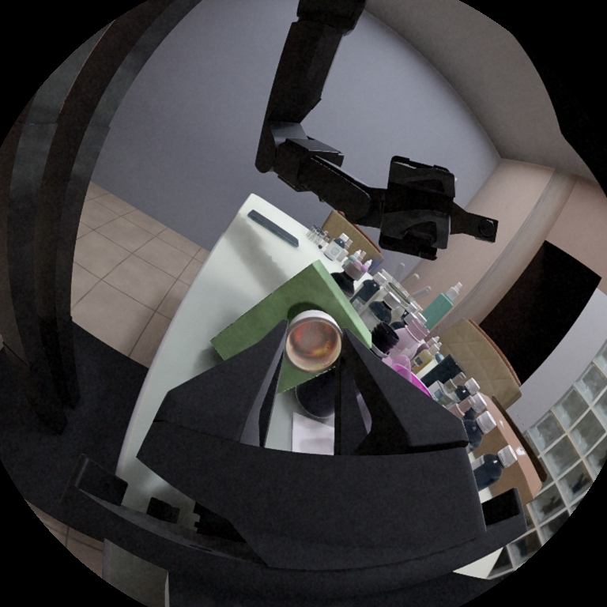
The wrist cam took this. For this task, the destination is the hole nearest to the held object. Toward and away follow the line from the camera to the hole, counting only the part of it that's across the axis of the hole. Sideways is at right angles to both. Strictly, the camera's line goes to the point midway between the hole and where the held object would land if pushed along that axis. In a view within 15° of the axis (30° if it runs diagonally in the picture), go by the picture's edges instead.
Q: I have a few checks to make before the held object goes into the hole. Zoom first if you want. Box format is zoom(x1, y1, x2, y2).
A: zoom(250, 260, 400, 410)
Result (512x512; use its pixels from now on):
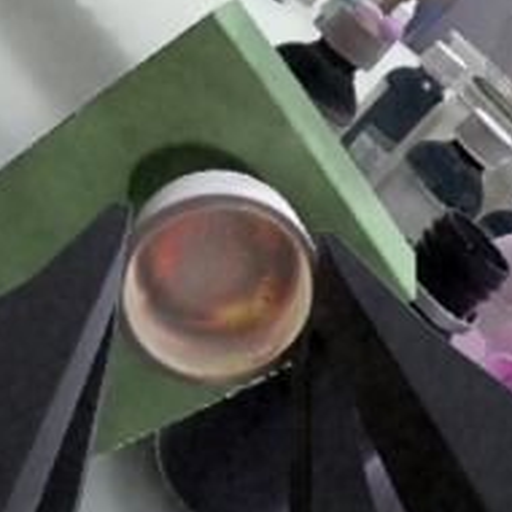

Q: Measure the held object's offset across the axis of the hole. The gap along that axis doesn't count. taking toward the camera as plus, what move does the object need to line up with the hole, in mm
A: -5.9 mm

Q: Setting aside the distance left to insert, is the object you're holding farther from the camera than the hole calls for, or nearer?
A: Nearer

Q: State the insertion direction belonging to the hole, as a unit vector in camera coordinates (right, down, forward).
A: [0.25, -0.28, 0.93]

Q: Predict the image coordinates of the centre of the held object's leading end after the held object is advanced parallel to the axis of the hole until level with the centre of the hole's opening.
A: (236, 215)

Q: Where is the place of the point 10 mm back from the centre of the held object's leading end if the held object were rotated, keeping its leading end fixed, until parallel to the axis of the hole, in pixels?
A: (200, 283)

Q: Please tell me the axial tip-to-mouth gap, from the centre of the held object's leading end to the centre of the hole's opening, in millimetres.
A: 17.3

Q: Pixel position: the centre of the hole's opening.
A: (193, 224)

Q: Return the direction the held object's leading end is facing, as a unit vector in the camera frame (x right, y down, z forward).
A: [0.02, -0.22, 0.98]

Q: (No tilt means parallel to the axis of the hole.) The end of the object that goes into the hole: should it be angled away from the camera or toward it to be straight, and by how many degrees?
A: Toward the camera, 10°

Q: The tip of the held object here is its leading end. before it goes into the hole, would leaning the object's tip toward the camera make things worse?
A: no

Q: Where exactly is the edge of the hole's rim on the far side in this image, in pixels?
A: (155, 289)

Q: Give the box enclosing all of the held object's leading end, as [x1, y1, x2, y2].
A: [126, 169, 304, 335]

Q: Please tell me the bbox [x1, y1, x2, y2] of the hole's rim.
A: [110, 141, 278, 302]

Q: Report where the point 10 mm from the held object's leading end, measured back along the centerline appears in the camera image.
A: (217, 279)

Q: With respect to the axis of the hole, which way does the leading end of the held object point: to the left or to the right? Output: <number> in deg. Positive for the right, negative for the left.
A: -10

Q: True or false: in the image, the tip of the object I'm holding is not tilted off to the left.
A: False

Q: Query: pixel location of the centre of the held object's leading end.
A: (215, 255)

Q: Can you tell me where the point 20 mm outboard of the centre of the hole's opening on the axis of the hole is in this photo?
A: (162, 271)
